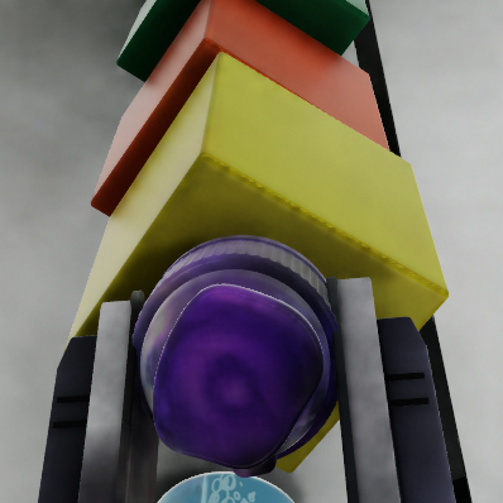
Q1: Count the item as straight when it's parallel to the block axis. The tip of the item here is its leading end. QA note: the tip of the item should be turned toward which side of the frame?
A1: Left
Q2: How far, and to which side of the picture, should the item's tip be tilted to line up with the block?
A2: 3° to the left
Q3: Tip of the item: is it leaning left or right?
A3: Right.
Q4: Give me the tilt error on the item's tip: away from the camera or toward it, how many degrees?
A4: Away from the camera, 23°
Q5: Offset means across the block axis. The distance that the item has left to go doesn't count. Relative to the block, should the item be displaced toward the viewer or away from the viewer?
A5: Away from the viewer
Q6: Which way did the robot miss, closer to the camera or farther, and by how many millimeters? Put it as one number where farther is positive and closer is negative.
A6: -6.2 mm
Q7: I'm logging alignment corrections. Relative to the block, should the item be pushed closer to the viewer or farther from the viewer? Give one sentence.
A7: It should be pushed farther from the viewer.
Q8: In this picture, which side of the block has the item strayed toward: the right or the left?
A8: It has strayed toward the left.
